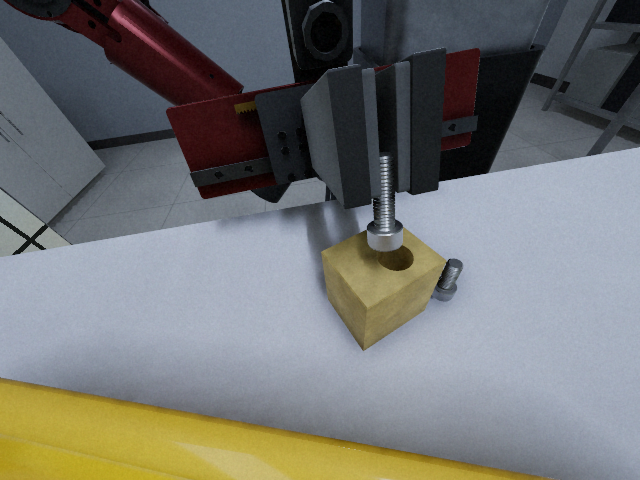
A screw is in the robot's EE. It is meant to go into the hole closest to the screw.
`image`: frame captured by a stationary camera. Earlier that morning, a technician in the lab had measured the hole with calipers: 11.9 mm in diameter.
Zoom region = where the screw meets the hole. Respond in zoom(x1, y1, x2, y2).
zoom(260, 120, 450, 310)
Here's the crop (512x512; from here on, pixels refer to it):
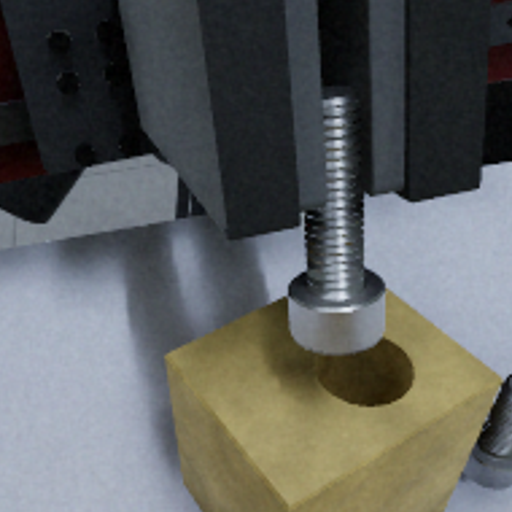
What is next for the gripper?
Tilt the screw's back end 8° right and 12° to the near side, pivoting on its lower end. Move the screw 3.6 mm right and 3.9 mm to the far side. Then guide it straight in.
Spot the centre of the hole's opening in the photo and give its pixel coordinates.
(363, 367)
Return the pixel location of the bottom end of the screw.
(336, 331)
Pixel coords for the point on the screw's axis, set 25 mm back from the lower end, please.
(330, 103)
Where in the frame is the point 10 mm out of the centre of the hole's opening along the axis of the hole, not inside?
(374, 311)
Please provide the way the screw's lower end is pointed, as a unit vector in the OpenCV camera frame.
[0.16, 0.84, 0.52]
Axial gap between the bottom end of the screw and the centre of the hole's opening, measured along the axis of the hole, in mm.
9.8 mm
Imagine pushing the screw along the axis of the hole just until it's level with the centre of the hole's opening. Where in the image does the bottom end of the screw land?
(329, 386)
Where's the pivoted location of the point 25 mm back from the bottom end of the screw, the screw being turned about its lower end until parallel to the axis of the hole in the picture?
(365, 127)
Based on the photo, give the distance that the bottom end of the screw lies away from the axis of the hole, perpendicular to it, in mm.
5.3 mm
